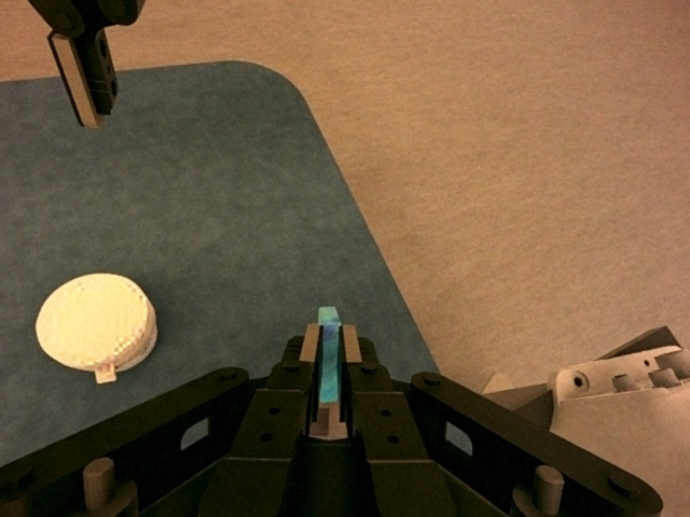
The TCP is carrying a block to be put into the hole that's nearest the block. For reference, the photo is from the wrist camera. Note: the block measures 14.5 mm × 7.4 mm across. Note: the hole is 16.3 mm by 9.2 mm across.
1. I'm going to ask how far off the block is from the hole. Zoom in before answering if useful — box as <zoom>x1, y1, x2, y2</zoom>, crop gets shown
<zoom>270, 260, 450, 440</zoom>
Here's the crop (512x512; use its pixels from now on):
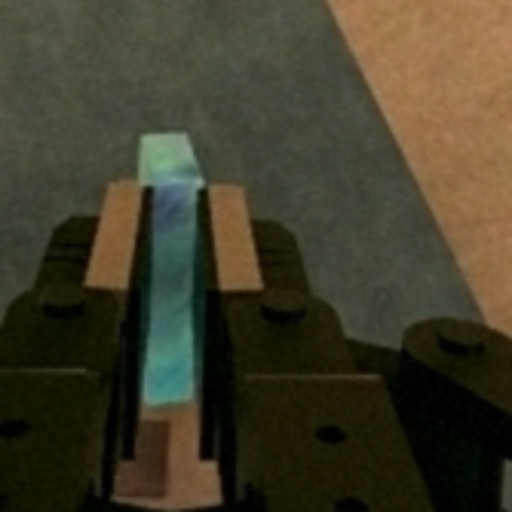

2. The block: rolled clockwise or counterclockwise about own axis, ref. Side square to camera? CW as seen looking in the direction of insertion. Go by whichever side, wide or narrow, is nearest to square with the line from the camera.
Counterclockwise

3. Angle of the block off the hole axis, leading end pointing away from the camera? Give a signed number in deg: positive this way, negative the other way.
-1

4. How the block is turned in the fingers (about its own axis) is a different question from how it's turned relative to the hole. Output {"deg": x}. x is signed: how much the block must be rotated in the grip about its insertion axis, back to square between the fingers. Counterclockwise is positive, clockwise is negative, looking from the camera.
{"deg": -11}

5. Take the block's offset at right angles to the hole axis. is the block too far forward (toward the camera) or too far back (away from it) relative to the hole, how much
too far back, 4.9 mm

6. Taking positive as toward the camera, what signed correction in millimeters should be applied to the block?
+4.9 mm

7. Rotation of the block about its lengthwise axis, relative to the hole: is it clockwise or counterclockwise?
Counterclockwise

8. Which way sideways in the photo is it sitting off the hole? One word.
right
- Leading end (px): [161, 372]
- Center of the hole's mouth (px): [143, 457]
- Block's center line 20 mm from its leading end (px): [165, 274]
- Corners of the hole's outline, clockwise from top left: [118, 419], [171, 420], [170, 498], [113, 496]
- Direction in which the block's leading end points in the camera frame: [-0.05, 0.92, 0.39]
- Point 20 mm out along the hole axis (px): [150, 365]
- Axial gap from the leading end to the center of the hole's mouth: 0.0141 m
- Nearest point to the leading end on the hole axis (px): [148, 393]
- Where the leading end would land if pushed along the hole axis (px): [156, 435]
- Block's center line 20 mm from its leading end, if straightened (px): [168, 276]
